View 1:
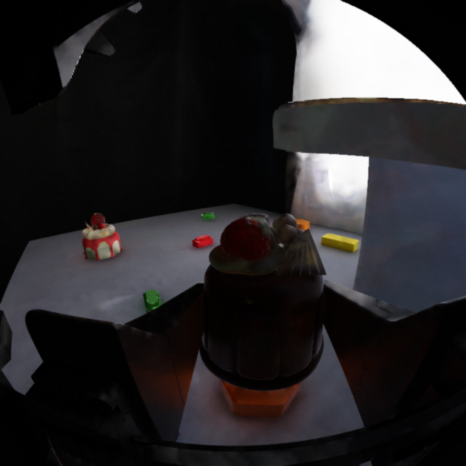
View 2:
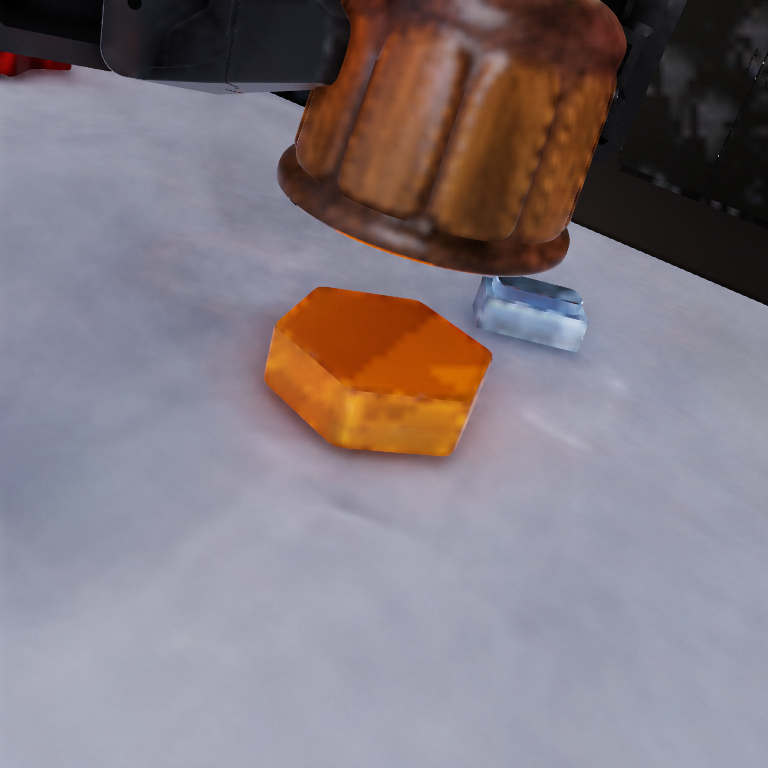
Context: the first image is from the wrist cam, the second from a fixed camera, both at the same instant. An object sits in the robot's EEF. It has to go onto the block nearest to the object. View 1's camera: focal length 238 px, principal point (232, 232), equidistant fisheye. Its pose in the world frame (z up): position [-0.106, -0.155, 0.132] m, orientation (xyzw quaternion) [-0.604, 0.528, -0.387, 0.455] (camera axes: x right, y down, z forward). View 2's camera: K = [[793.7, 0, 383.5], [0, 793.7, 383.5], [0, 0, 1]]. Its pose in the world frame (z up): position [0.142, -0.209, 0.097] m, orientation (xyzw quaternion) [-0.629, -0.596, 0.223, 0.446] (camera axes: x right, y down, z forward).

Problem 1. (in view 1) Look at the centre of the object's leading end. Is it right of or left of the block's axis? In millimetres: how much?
0 mm

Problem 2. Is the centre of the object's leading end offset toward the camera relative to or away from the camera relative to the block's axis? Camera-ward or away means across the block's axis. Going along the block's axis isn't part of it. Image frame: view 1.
toward

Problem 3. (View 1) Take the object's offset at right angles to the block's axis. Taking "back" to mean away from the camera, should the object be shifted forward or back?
back

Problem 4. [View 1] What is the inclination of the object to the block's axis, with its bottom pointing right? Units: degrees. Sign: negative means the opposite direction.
1

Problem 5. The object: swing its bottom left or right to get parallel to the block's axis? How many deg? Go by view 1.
left, 1°
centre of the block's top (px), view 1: (260, 373)
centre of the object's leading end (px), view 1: (262, 343)
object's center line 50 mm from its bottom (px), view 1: (266, 254)
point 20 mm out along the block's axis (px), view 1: (262, 351)
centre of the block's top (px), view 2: (388, 338)
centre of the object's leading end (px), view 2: (422, 211)
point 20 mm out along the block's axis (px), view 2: (412, 258)
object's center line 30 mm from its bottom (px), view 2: (467, 66)
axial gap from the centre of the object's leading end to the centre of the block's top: 29 mm
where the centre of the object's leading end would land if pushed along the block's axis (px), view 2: (387, 330)
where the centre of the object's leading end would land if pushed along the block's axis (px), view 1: (259, 378)

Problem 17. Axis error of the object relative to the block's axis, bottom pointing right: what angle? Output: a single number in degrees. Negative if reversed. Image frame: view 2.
-1
